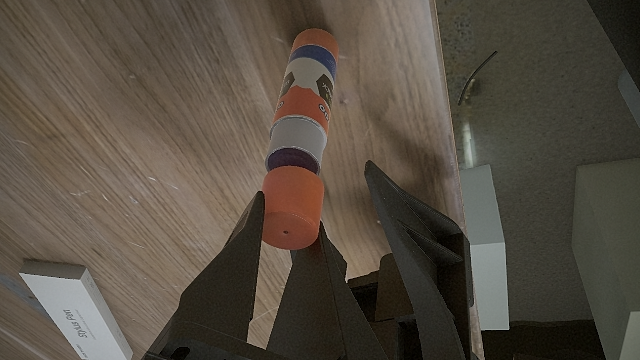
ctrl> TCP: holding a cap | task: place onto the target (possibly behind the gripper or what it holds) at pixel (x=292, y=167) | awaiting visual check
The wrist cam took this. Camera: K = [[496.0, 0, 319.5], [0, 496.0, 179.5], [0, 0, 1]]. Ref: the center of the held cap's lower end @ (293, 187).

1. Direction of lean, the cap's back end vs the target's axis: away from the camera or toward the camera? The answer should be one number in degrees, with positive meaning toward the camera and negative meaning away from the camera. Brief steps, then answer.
If it were straight, the cap would be seen about 48° from end-on
It's seen about 48° from end-on
Its back end leans 48 - 48 = 0°
Answer: 0

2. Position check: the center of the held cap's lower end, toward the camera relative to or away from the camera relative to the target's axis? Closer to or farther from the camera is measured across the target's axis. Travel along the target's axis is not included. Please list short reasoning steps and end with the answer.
Leading end at (293, 187), target at (292, 167)
Gap along the axis ≈ 6.6 mm
Pushed straight on, it lands at (295, 176)
Its miss has a component of 8.9 px away from the camera
Scale that way ≈ 1.57 px/mm
Offset = 8.9 / 1.57 = 5.7 mm
Answer: away

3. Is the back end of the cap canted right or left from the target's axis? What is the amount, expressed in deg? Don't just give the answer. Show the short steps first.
Leading end at (293, 187)
20 mm back along its center line: (287, 223)
If it were straight, that would be at (286, 222)
The difference has a component of 0.5 px right
At about 2.44 px/mm, that's 0.5 / 2.44 = 0.2 mm
Its back end leans asin(0.2 / 20) = 1° that way, so its leading end points left
Answer: right, 1 degree

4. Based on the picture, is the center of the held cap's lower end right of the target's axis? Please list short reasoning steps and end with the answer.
Leading end at (293, 187), target at (292, 167)
Gap along the axis ≈ 6.6 mm
Pushed straight on, it lands at (295, 176)
Its miss has a component of 4.9 px right
Scale that way ≈ 2.26 px/mm
Offset = 4.9 / 2.26 = 2.2 mm
Answer: yes
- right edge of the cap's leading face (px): (323, 193)
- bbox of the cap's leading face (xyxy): [262, 165, 324, 207]
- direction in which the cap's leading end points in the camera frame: [0.09, -0.73, 0.68]
